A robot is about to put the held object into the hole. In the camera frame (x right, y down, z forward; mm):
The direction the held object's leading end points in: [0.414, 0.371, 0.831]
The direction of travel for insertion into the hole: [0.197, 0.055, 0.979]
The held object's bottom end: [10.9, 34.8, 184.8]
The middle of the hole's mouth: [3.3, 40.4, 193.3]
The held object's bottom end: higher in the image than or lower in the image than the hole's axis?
Higher
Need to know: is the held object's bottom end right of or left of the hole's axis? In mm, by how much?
Right, 9 mm
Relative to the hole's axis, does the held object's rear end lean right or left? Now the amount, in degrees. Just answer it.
Left, 14°
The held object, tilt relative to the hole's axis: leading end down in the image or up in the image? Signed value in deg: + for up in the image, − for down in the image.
-19
